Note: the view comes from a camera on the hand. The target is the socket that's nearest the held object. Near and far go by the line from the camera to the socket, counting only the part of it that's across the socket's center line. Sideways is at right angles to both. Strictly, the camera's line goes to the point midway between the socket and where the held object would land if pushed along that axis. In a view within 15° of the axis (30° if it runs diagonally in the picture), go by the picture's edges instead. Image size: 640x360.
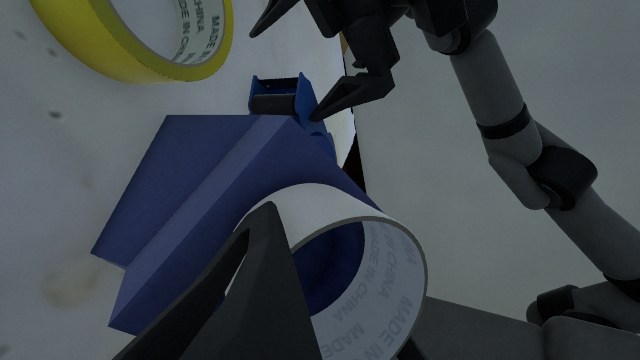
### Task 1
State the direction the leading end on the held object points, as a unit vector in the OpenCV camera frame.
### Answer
[-0.42, -0.23, 0.87]
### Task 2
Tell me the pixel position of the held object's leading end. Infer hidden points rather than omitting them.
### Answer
[303, 258]
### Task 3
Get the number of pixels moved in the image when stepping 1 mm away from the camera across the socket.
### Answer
1.5
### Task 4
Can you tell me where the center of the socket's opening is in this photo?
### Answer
[293, 274]
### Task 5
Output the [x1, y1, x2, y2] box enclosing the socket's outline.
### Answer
[211, 199, 358, 344]
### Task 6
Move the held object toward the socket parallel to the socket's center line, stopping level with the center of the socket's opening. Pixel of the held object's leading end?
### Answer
[300, 255]
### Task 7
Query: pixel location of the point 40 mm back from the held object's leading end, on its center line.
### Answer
[341, 307]
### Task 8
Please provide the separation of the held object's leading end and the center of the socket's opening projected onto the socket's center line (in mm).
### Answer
3.5 mm
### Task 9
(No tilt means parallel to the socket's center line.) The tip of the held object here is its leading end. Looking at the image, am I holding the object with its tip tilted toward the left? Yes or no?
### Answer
No
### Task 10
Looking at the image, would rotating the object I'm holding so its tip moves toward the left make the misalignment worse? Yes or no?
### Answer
No
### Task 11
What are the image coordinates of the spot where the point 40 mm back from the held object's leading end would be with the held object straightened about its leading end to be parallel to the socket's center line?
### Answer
[343, 305]
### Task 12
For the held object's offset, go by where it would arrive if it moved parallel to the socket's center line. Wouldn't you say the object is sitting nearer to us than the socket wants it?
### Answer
Yes
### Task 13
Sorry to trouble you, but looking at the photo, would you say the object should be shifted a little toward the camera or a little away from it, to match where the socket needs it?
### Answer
away
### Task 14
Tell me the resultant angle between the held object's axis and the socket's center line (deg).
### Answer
1.9°
